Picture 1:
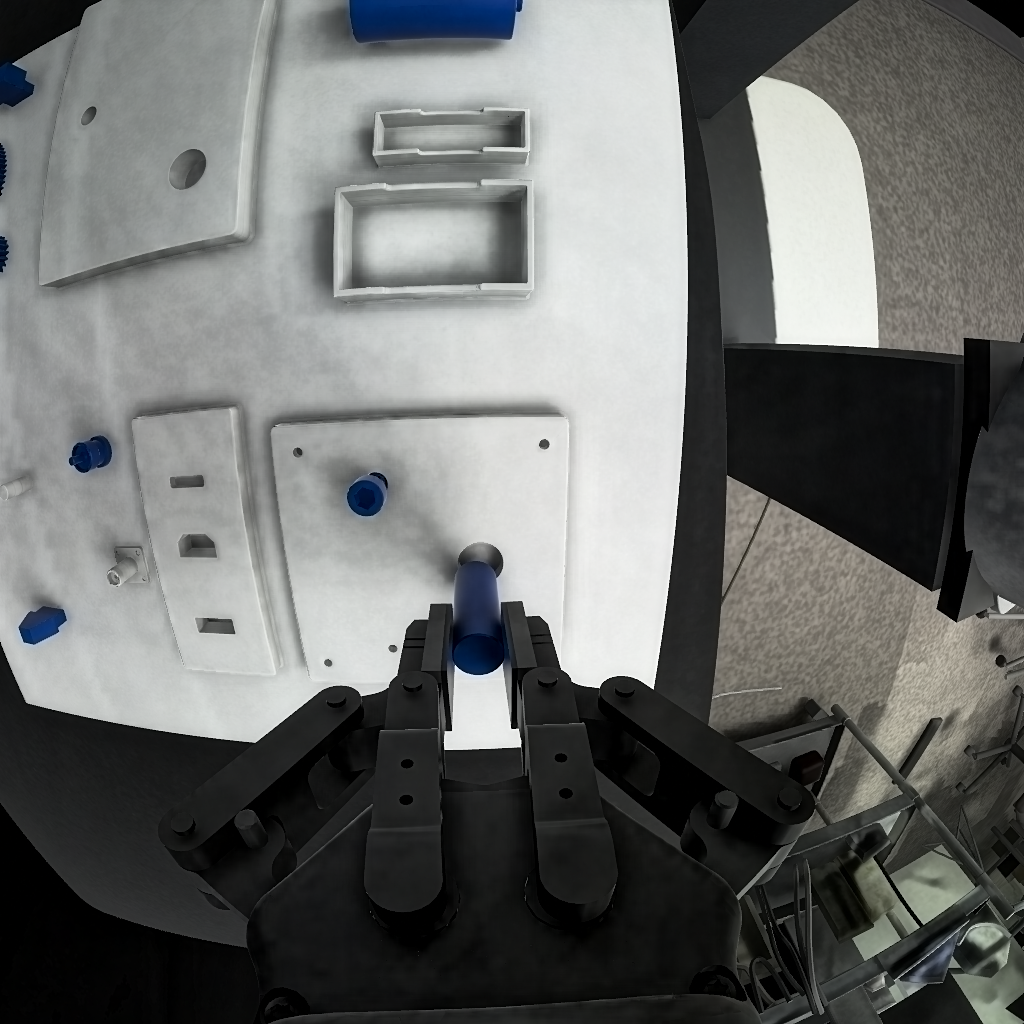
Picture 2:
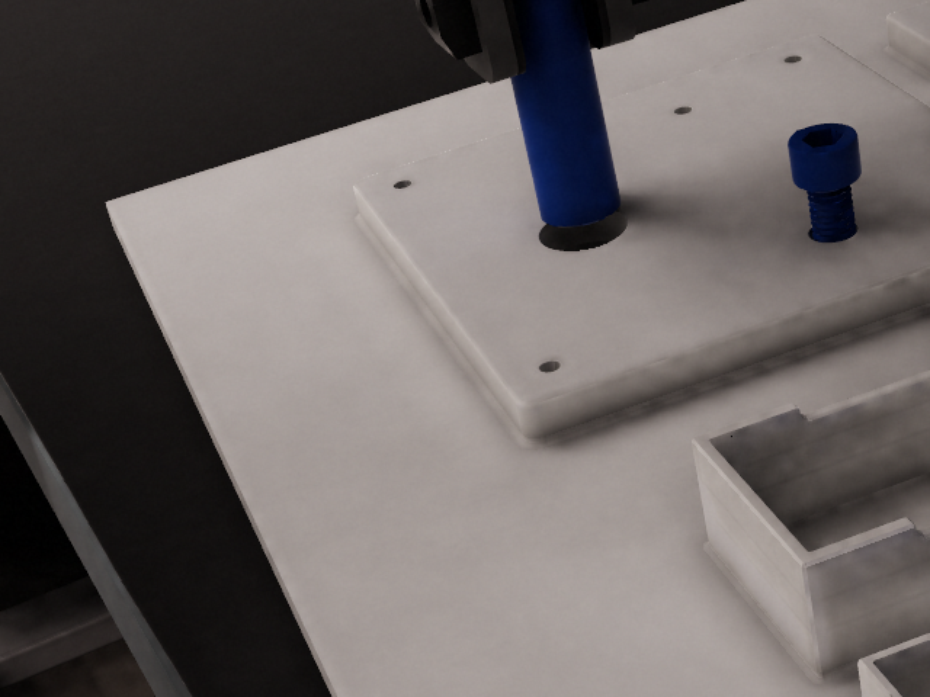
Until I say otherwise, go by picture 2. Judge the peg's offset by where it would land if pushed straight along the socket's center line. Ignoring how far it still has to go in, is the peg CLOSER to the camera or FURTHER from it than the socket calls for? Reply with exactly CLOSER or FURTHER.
FURTHER
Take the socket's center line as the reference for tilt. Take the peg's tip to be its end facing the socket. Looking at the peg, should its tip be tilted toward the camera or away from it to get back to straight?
away
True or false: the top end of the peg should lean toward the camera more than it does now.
True
